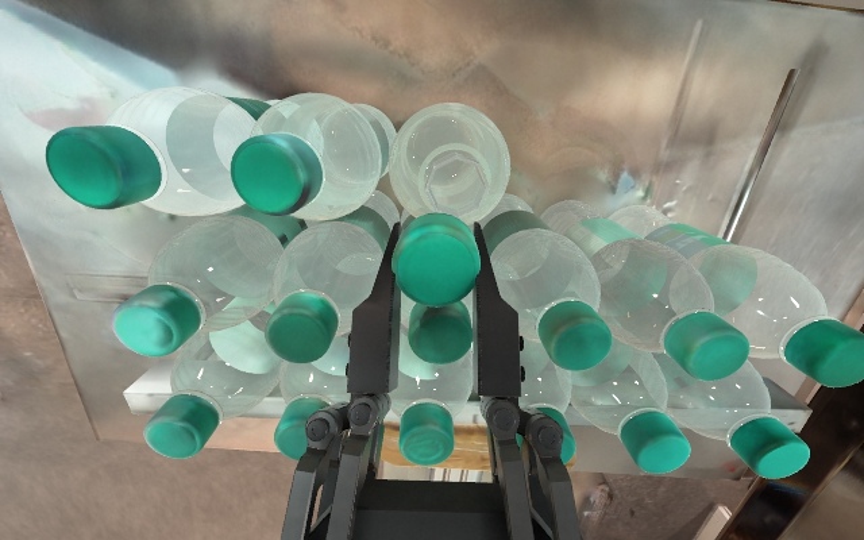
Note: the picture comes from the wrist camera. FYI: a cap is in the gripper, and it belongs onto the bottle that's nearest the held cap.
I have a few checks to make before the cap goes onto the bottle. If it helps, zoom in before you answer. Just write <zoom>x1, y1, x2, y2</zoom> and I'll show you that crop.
<zoom>310, 80, 600, 370</zoom>
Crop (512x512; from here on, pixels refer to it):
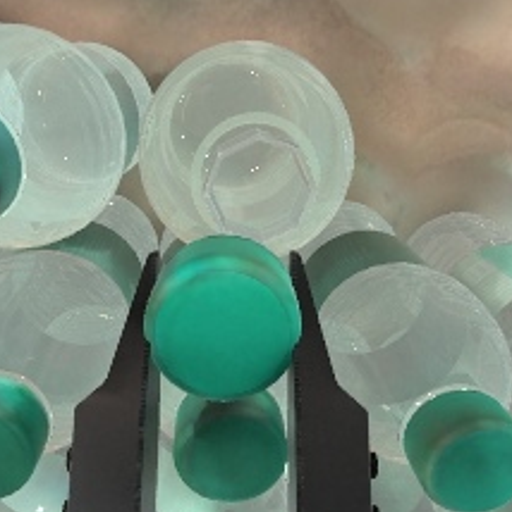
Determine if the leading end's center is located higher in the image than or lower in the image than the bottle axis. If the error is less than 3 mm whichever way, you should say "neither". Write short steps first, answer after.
Leading end at [224, 303], bottle at [260, 193]
Gap along the axis ≈ 13.0 mm
Pushed straight on, it lands at [223, 284]
Its miss has a component of 91.6 px down in the image
Scale that way ≈ 4.27 px/mm
Offset = 91.6 / 4.27 = 21.5 mm
Answer: Lower
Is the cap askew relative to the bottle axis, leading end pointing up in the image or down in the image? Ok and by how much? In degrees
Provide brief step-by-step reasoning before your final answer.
Leading end at [224, 303]
10 mm back along its center line: [223, 320]
If it were straight, that would be at [225, 320]
The difference has a component of 0.2 px up in the image
At about 4.59 px/mm, that's 0.2 / 4.59 = 0.0 mm
Its tail end leans asin(0.0 / 10) = 0° that way
Answer: 0 deg
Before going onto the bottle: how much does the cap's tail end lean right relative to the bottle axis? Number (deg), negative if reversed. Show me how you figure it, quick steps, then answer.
Leading end at [224, 303]
10 mm back along its center line: [223, 320]
If it were straight, that would be at [225, 320]
The difference has a component of 2.9 px left
At about 4.96 px/mm, that's 2.9 / 4.96 = 0.6 mm
Its tail end leans asin(0.6 / 10) = 3° that way, so its leading end points right
Answer: -3
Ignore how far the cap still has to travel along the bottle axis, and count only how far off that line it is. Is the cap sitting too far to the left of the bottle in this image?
Yes
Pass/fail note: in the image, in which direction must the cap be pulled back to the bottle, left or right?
Right
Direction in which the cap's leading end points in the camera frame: [0.04, -0.39, 0.92]
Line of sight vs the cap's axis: 20 deg
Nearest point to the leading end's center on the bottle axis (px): [265, 204]
